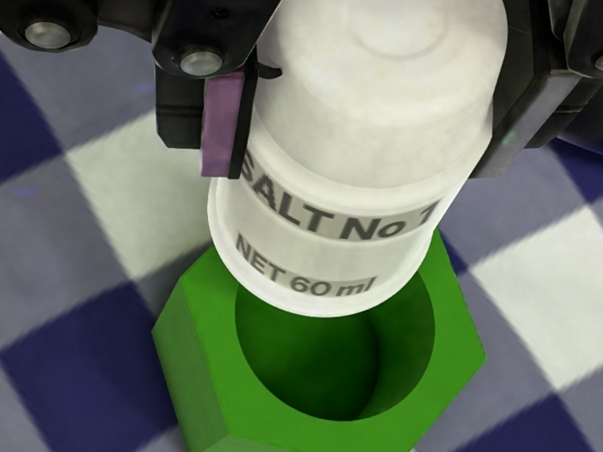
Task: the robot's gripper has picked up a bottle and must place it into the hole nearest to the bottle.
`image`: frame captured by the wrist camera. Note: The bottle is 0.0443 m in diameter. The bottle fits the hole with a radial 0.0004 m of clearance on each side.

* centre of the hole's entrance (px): [336, 317]
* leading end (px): [319, 209]
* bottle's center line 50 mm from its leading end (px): [367, 85]
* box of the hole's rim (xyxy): [235, 220, 434, 421]
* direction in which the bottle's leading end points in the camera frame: [0.00, 0.30, 0.95]
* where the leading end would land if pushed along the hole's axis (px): [288, 247]
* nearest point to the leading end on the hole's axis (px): [373, 287]

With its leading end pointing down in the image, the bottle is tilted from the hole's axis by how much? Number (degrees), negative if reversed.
2

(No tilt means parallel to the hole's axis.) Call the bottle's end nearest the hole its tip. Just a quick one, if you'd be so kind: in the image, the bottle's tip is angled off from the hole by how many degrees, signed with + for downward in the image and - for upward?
+2°

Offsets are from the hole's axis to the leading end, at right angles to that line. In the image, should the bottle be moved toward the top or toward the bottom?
Bottom

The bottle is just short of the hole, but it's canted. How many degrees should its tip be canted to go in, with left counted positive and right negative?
+8°

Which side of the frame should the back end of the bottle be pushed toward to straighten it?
Right

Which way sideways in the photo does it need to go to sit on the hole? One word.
right
